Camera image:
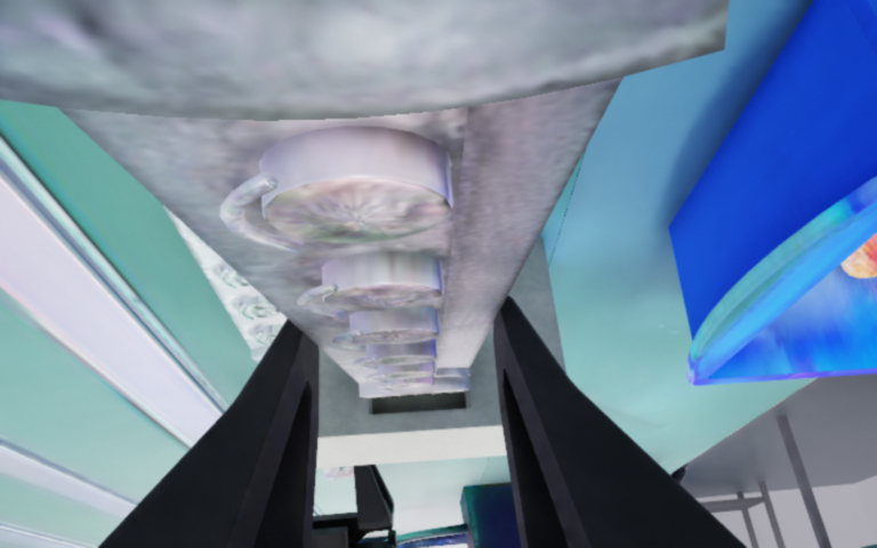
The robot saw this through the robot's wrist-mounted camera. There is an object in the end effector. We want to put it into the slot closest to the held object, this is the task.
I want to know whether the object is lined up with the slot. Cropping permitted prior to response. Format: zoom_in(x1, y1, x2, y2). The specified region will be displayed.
zoom_in(240, 0, 750, 510)
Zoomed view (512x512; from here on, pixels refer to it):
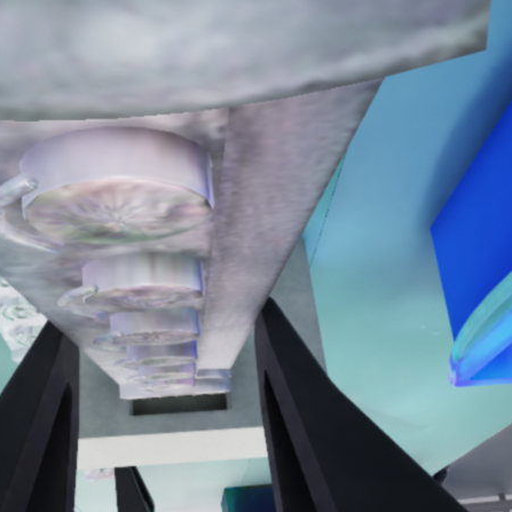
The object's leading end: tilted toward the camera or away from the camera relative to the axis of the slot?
away
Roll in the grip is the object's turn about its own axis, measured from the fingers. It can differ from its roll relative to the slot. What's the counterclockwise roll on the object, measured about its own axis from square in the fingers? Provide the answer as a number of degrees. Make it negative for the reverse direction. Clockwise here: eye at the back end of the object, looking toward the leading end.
0
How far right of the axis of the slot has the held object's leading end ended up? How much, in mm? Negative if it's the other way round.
-2
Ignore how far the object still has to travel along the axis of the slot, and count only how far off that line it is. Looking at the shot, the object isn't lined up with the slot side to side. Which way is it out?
Left
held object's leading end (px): [175, 376]
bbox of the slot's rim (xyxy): [128, 373, 232, 416]
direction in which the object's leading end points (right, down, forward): [-0.01, 0.25, 0.97]
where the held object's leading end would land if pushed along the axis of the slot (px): [175, 394]
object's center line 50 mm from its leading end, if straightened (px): [173, 318]
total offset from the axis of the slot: 2 mm
